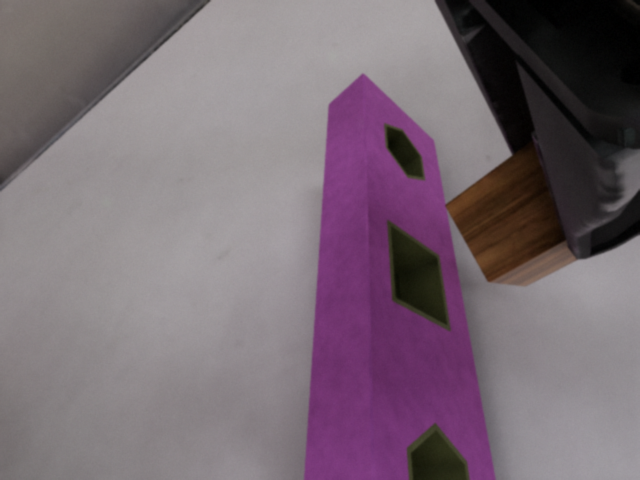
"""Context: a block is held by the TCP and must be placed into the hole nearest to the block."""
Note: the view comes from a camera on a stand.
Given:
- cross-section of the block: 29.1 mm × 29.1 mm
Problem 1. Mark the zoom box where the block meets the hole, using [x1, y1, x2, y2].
[300, 160, 580, 440]
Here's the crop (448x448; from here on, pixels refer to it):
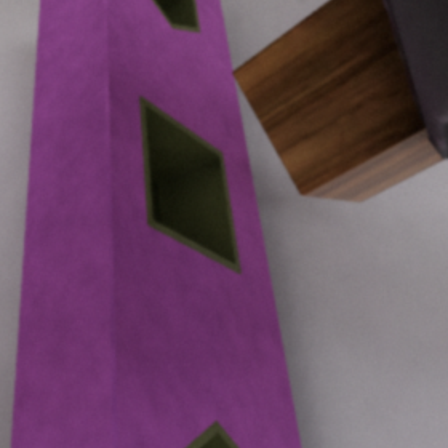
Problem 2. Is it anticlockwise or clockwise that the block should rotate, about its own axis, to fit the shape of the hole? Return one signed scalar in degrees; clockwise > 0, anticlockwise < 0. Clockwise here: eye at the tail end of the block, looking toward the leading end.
+19
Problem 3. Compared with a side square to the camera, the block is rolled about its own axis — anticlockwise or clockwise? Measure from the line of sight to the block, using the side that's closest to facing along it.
Clockwise
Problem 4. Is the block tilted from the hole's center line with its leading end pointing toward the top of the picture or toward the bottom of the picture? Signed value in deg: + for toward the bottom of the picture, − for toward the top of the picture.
+9
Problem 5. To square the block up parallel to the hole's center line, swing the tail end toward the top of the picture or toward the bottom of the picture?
Down
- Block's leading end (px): (296, 139)
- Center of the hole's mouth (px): (190, 184)
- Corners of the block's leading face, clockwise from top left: (230, 71), (293, 94), (359, 203), (300, 197)
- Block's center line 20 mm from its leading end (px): (386, 84)
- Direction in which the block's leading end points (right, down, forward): [-0.62, 0.54, 0.57]
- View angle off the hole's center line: 62°
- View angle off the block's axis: 73°
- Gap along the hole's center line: 26.8 mm
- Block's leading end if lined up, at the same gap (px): (296, 139)
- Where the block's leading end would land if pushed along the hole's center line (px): (190, 183)
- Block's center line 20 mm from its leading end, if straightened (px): (394, 98)
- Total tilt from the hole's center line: 9°
